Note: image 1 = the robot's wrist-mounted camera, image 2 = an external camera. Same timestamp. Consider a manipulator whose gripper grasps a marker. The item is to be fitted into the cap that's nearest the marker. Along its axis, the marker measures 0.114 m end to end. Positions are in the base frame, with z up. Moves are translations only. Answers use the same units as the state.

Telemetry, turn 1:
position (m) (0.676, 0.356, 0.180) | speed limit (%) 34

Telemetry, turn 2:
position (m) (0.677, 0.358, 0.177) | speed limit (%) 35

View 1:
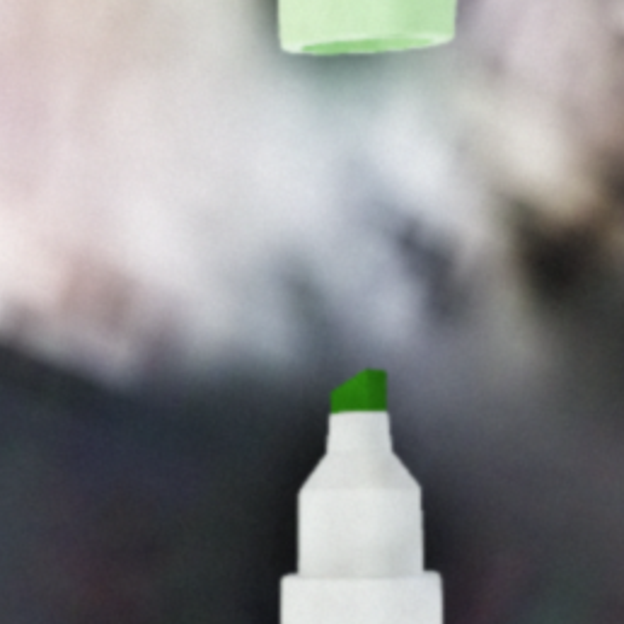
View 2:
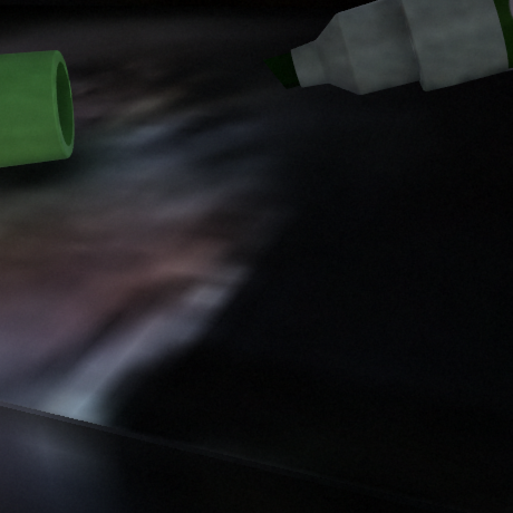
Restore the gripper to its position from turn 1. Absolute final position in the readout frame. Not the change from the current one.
(0.676, 0.356, 0.180)
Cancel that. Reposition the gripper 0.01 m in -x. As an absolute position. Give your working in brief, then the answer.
Now at (0.677, 0.358, 0.177)
Move by (-0.010, 0.000, 0.000)
x: 0.677 - 0.010 = 0.667
y: 0.358 + 0.000 = 0.358
z: 0.177 + 0.000 = 0.177
Answer: (0.667, 0.358, 0.177)
